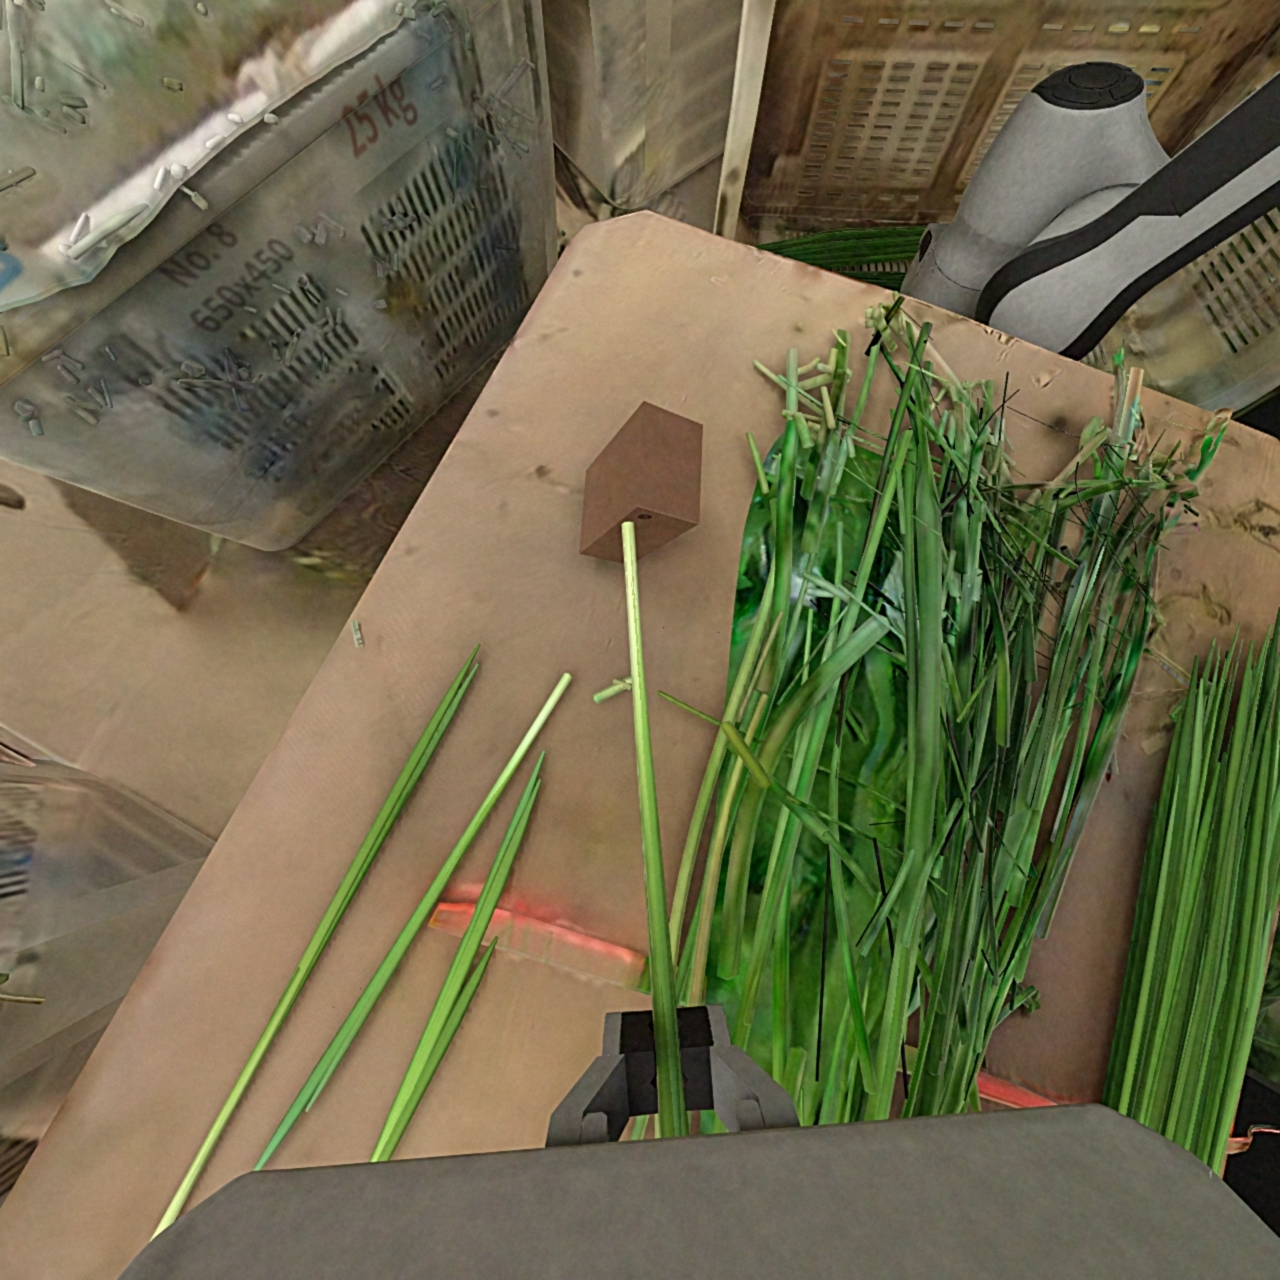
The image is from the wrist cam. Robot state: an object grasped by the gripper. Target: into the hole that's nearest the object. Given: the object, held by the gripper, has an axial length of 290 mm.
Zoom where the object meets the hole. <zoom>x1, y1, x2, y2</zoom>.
<zoom>560, 470, 700, 610</zoom>
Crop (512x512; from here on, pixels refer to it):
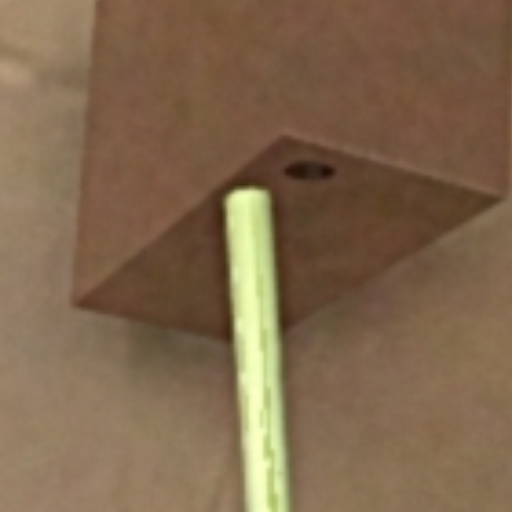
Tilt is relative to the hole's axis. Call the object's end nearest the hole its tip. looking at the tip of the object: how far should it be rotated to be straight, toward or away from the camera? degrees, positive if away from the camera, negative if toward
-5°
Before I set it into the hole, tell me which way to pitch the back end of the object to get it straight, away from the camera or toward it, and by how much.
Away from the camera by 5°
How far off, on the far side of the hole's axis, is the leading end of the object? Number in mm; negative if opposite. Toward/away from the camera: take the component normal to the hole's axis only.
-5.1
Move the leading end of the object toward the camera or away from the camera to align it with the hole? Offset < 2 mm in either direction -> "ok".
Away
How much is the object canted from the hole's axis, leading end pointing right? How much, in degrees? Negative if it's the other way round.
-7
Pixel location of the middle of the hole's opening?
(309, 171)
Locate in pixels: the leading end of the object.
(247, 190)
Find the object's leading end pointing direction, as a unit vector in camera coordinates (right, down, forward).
[-0.07, -0.96, 0.26]
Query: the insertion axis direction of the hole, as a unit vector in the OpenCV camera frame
[0.06, -0.98, 0.18]
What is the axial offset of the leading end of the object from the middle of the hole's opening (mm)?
5.1
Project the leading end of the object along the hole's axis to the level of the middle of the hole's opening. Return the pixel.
(250, 147)
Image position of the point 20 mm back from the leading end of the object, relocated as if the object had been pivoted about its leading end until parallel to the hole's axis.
(236, 363)
